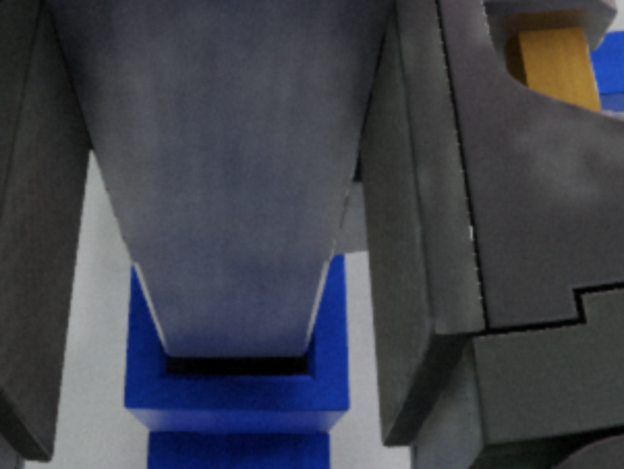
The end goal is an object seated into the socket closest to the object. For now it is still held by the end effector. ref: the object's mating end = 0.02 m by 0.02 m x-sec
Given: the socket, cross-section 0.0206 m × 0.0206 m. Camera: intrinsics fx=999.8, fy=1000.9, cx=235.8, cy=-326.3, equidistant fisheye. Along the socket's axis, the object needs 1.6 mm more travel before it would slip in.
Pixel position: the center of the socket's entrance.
(237, 309)

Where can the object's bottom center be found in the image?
(235, 295)

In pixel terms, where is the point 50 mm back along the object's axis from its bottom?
(231, 175)

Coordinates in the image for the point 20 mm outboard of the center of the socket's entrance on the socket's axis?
(236, 280)

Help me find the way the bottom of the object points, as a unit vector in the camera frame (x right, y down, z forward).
[0.01, 0.77, 0.64]

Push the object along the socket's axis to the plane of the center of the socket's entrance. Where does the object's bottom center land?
(235, 297)

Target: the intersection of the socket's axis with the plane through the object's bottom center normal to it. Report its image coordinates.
(237, 307)

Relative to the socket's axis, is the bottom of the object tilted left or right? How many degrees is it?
Left, 0.1°

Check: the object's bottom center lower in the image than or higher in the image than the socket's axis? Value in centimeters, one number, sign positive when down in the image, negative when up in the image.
-0.20

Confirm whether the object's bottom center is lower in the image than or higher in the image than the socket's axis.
Higher

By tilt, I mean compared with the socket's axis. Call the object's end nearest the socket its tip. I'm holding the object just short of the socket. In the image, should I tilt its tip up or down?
Up
